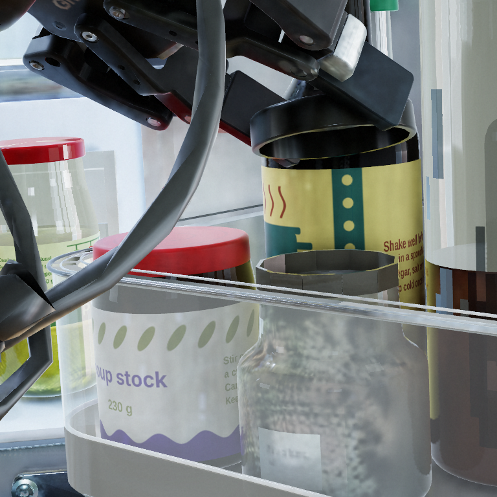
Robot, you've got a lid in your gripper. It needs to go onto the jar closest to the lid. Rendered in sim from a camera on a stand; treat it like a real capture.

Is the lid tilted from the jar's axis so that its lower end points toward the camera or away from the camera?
toward
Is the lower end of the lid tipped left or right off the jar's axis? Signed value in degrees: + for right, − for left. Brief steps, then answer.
Lower end at [334, 143]
10 mm back along its center line: [330, 115]
If it were straight, that would be at [333, 115]
The difference has a component of 2.1 px left
At about 2.82 px/mm, that's 2.1 / 2.82 = 0.7 mm
Its tail end leans asin(0.7 / 10) = 4° that way, so its lower end points right
Answer: 4
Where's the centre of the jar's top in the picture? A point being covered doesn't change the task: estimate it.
[327, 260]
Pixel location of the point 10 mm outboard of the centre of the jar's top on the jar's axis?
[326, 233]
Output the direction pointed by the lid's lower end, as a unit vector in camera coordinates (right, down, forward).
[0.10, 0.99, -0.11]
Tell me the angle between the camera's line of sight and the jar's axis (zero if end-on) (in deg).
79
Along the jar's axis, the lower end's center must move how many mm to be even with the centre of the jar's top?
42.5 mm
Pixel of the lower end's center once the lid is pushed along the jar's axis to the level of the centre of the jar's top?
[337, 260]
